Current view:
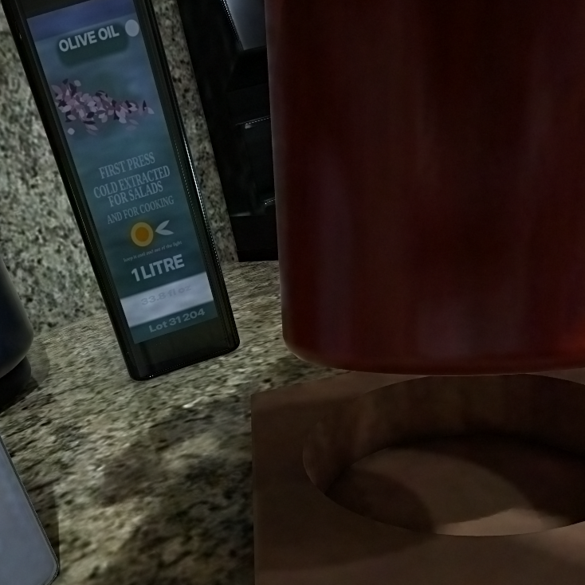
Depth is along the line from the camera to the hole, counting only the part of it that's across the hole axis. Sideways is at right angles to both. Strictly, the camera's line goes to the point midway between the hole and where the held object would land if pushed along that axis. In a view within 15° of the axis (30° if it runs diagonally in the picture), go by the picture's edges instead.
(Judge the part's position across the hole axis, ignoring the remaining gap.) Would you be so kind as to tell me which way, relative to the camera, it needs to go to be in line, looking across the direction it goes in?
Away from the camera

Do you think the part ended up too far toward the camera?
Yes

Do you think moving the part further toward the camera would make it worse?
Yes

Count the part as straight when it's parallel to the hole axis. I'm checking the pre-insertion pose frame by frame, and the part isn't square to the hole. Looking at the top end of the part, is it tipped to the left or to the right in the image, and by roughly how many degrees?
To the right, about 6°

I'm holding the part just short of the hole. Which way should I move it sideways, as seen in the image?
Left.

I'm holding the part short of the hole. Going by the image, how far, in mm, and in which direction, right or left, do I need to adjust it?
0.7 mm, left

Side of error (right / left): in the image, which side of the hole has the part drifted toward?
Right

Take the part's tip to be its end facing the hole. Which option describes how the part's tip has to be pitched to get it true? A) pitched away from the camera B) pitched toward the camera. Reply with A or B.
A

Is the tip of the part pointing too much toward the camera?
Yes

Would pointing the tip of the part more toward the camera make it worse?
Yes
